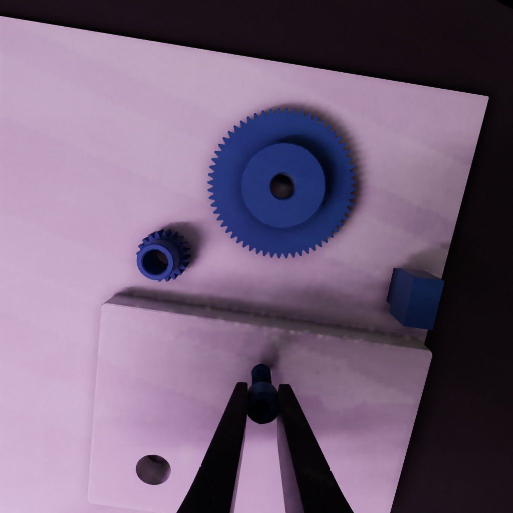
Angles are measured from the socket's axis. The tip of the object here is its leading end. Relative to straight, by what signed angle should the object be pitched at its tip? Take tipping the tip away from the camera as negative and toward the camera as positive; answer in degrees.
+3.0°
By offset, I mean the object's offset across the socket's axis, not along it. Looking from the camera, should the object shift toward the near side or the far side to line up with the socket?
Far side
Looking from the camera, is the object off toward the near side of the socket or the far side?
Near side
